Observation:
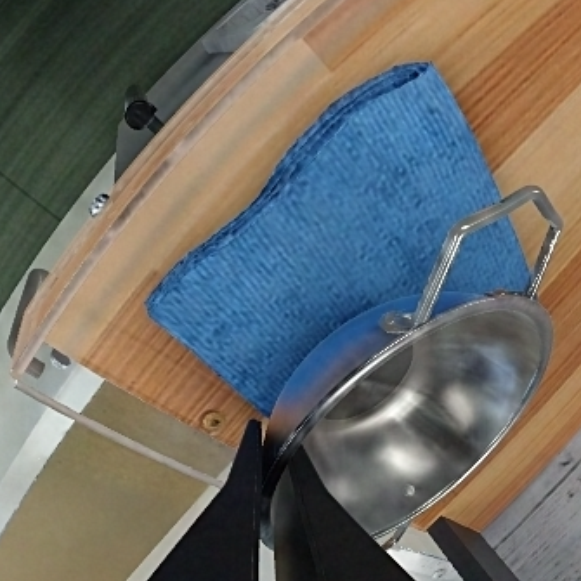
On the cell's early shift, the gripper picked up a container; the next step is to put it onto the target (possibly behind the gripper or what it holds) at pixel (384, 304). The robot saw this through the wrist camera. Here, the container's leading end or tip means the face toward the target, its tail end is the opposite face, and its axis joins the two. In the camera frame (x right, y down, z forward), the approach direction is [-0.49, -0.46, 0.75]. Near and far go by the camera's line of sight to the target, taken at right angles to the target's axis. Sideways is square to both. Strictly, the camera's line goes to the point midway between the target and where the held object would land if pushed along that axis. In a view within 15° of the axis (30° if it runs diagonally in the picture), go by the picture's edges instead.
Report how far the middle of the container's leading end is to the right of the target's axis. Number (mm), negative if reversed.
-19.4
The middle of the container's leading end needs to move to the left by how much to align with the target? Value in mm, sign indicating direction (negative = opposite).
-19.4
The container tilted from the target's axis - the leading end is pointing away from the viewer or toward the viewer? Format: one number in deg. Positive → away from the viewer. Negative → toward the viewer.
-14
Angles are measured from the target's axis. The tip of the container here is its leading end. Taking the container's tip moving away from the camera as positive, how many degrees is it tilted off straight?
-14°
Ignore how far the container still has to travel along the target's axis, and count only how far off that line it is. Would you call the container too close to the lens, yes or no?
No
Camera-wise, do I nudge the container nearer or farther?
nearer
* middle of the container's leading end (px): (363,376)
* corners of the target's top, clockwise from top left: (131,311), (433,56), (550,301), (352,482)
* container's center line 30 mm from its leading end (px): (424,449)
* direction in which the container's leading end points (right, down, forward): [-0.57, -0.60, 0.56]
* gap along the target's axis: 13.8 mm
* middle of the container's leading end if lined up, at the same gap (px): (406,324)
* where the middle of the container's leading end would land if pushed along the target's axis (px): (345,352)
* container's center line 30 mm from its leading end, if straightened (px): (414,438)
